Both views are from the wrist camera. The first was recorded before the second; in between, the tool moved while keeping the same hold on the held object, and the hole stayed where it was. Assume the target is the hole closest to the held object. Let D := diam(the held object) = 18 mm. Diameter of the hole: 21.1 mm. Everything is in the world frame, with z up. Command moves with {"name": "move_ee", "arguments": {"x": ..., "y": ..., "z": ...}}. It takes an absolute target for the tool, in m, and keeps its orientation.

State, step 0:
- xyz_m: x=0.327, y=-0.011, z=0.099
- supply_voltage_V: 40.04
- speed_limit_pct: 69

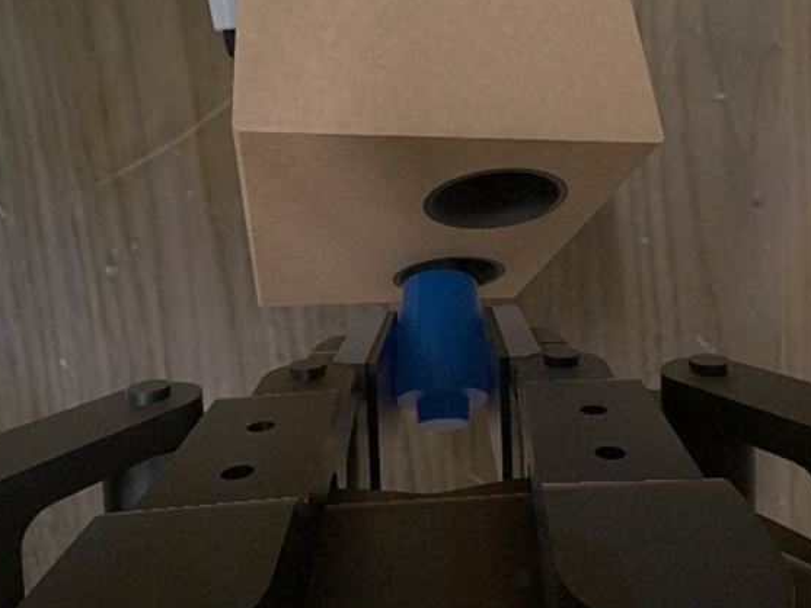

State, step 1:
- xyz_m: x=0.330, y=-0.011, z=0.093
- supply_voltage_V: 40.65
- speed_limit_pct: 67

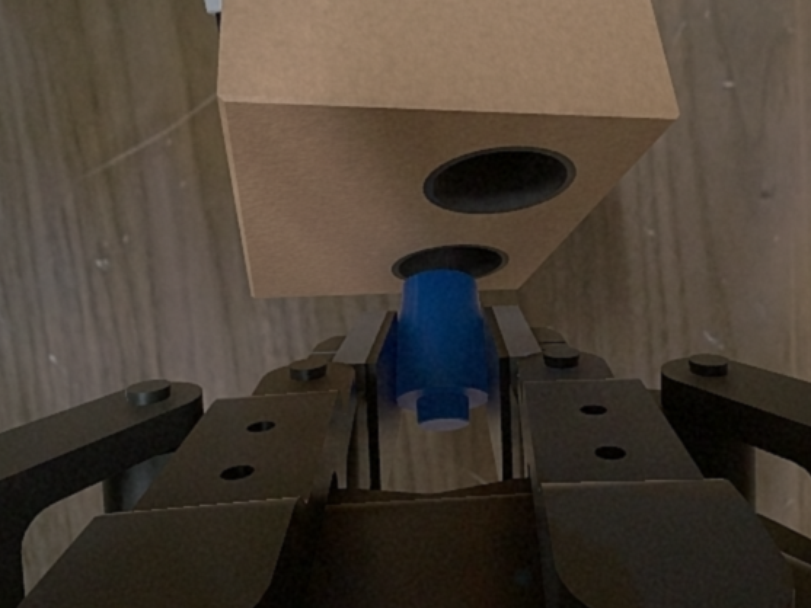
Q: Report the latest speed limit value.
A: 67%

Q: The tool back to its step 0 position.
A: {"name": "move_ee", "arguments": {"x": 0.327, "y": -0.011, "z": 0.099}}
